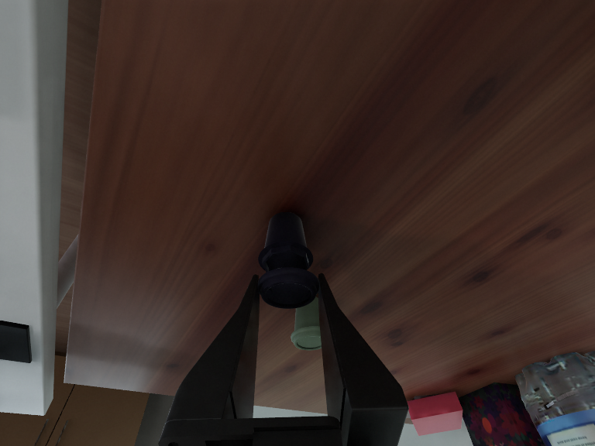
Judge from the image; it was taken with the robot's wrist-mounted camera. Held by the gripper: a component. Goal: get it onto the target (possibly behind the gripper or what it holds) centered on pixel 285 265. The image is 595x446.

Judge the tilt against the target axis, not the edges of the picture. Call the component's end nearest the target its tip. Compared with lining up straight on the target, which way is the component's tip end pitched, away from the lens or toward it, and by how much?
Toward the lens, 2.8°
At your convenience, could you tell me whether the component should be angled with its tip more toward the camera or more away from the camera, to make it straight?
Away
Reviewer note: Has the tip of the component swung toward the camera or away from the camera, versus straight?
The tip has swung 2.8° toward the camera.
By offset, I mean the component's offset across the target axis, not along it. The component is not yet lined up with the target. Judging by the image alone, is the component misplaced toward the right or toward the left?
Toward the right
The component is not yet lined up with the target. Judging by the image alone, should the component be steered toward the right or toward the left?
Toward the left
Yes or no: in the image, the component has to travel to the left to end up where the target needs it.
Yes
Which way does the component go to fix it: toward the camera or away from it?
Away from the camera, 5.1 mm.
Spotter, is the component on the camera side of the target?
Yes
